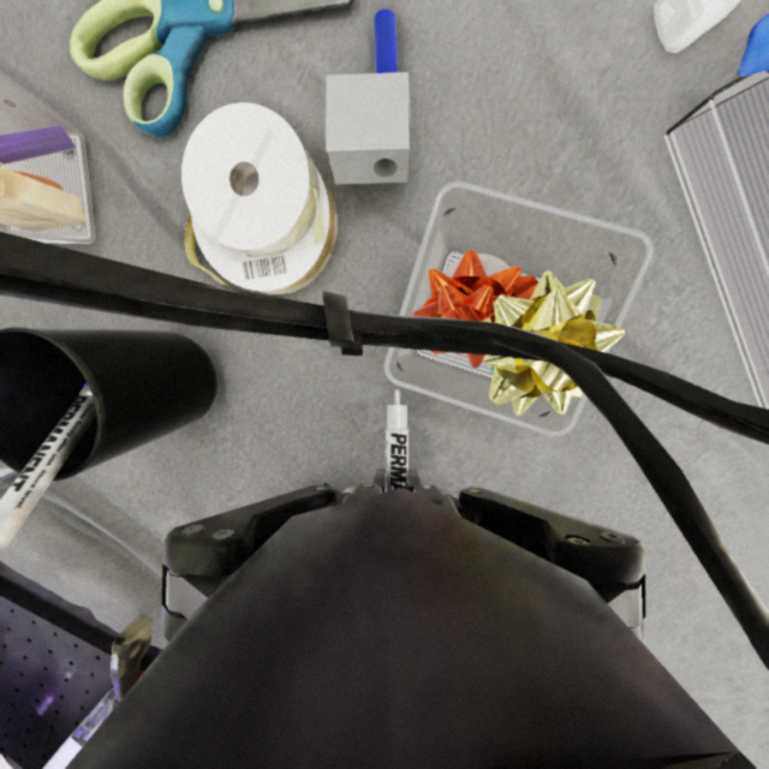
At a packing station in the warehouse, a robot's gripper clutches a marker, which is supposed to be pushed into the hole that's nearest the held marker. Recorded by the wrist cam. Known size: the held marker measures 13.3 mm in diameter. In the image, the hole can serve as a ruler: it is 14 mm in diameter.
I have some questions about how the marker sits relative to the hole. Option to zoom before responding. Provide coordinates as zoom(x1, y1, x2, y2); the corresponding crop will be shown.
zoom(170, 70, 640, 540)
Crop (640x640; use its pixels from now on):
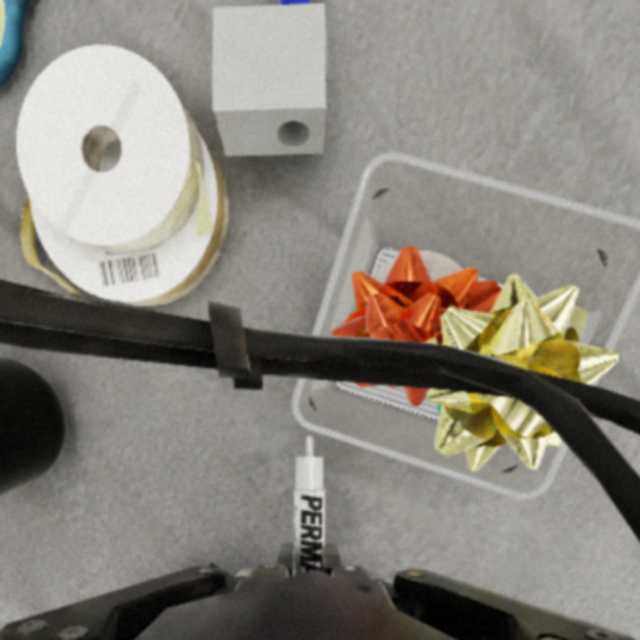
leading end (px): [309, 435]
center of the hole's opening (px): [293, 134]
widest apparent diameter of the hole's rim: 33 px
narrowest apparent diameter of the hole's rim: 25 px
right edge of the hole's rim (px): [309, 133]
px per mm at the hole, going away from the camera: 1.8
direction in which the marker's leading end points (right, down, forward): [0.01, -1.00, 0.08]
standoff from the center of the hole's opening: 128.8 mm
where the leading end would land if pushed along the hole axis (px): [306, 138]
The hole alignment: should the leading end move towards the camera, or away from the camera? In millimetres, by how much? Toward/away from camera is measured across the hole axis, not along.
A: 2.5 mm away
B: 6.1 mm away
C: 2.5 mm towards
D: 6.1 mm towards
C
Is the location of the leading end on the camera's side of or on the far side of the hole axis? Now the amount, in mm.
far side, 2.5 mm
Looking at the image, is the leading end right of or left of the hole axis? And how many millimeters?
right, 5.6 mm
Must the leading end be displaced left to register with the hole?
yes
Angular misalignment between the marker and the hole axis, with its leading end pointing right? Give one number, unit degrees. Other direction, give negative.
+1
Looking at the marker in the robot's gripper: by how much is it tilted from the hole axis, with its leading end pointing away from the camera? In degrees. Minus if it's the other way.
0
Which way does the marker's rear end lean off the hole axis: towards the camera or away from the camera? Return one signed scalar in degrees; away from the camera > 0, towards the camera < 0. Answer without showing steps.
0
